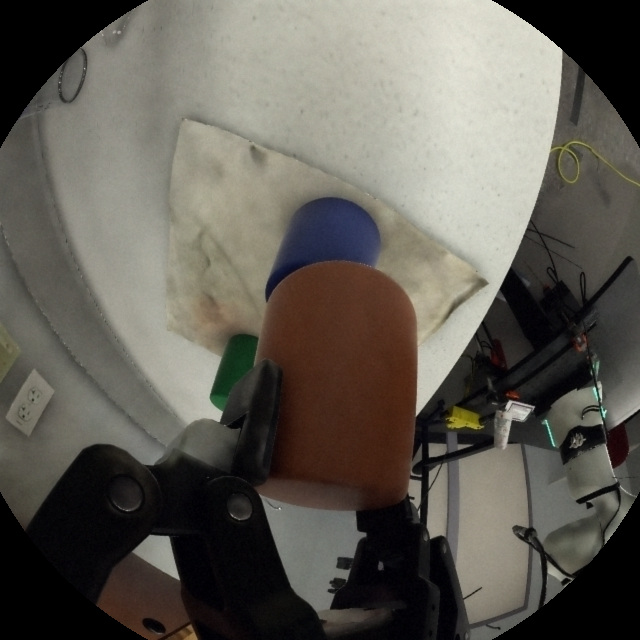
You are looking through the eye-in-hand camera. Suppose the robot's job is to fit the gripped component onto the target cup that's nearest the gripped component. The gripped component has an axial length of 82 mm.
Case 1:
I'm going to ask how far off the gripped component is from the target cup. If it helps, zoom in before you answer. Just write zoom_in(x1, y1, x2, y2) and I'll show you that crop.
zoom_in(200, 230, 590, 620)
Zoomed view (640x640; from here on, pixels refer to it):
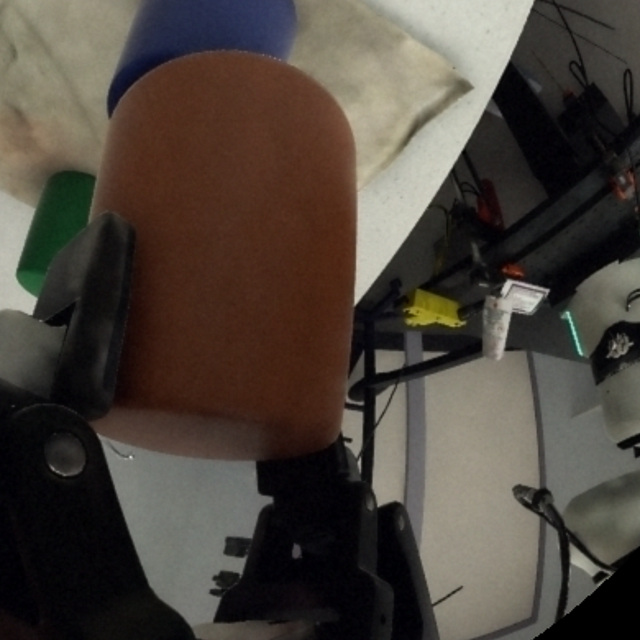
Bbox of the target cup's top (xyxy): [105, 57, 258, 180]
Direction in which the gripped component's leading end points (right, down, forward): [0.12, -0.62, 0.77]
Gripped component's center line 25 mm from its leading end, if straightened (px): (216, 227)
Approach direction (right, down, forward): [0.19, -0.67, 0.72]
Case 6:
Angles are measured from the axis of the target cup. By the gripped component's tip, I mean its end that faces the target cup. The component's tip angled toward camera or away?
away
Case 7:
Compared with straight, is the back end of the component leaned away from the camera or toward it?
Toward the camera
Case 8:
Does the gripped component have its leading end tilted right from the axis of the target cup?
No
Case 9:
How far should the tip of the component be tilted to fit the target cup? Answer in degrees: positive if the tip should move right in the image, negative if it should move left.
+3°
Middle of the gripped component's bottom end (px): (229, 163)
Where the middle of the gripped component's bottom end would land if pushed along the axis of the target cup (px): (233, 140)
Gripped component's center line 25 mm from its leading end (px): (223, 224)
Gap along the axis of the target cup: 11 mm
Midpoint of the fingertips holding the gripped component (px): (205, 299)
